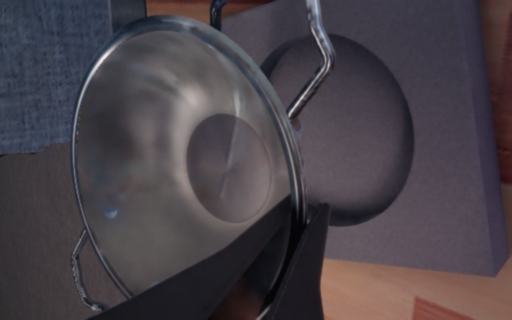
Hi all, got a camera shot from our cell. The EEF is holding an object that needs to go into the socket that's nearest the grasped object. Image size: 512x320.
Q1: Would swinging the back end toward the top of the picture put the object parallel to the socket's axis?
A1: No
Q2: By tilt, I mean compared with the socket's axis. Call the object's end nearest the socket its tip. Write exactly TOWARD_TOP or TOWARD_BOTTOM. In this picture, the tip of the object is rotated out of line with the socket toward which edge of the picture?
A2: TOWARD_BOTTOM
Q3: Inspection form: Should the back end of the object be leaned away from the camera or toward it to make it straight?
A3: The back end should be leaned 5° away from the camera.
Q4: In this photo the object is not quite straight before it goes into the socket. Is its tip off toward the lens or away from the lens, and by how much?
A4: Away from the lens, 5°
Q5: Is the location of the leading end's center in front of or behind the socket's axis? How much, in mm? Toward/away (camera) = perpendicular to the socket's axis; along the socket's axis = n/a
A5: Behind, 7 mm
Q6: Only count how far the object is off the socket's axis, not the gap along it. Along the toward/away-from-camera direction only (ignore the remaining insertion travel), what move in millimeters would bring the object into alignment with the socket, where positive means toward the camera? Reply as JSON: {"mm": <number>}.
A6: {"mm": 7}
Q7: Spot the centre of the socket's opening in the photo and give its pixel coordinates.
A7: (319, 133)
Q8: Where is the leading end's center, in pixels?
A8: (227, 167)
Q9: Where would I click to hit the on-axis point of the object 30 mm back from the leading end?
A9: (162, 186)
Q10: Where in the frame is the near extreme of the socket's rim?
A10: (406, 101)
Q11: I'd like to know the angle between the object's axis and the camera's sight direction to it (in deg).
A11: 42°
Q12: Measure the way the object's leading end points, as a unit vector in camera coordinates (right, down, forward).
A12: [0.60, -0.17, 0.78]
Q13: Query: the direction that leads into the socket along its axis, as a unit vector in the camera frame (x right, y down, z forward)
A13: [0.65, -0.24, 0.72]
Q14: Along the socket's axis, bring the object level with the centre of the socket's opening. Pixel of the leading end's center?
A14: (305, 138)
